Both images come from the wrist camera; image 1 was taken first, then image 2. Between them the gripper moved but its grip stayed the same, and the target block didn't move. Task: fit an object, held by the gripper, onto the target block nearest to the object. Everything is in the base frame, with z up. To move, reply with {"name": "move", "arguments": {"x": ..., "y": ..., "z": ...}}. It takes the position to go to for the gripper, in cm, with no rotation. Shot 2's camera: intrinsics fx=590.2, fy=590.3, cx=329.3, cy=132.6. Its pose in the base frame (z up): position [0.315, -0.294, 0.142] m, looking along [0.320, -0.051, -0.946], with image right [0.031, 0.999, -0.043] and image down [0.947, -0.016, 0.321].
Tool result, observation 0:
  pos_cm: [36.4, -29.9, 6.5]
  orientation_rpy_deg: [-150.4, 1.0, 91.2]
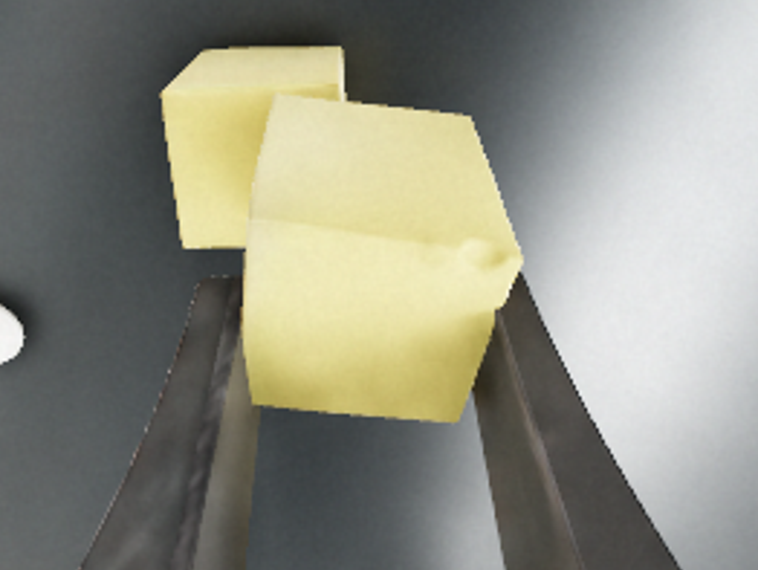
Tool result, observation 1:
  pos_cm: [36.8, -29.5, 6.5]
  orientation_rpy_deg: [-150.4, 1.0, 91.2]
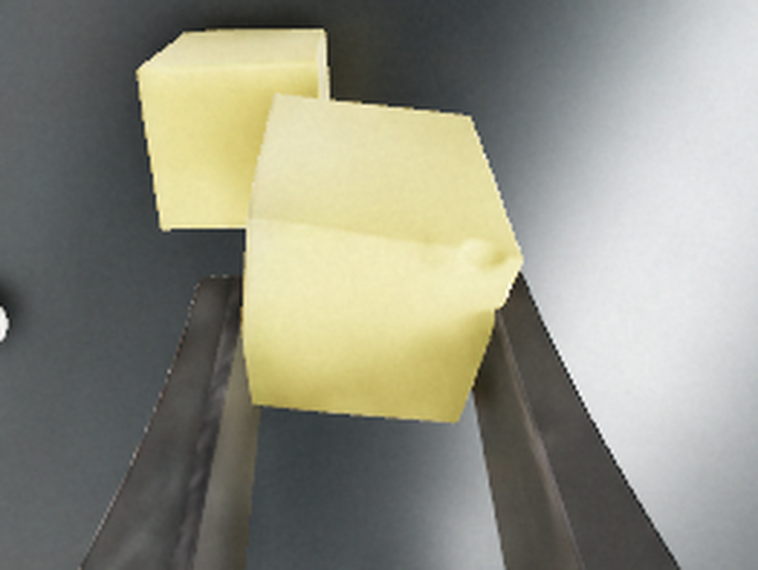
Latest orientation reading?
[-150.4, 1.0, 91.2]
